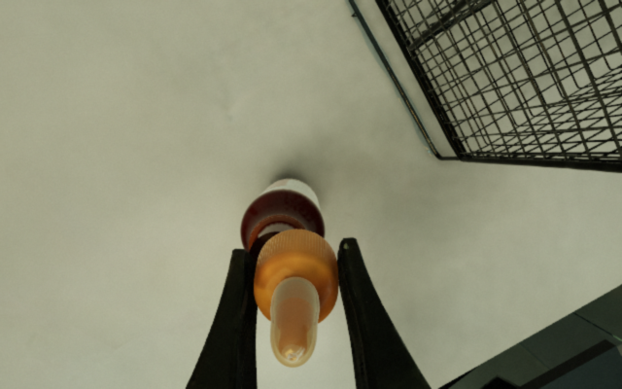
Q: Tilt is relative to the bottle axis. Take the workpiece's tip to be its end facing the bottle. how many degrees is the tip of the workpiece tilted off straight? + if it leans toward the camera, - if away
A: +7°

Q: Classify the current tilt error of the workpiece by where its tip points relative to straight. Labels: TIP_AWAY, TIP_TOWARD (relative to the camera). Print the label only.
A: TIP_TOWARD

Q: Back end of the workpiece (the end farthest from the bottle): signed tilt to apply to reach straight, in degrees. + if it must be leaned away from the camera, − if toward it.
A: -7°

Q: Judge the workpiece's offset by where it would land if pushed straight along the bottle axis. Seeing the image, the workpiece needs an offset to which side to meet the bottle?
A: The left
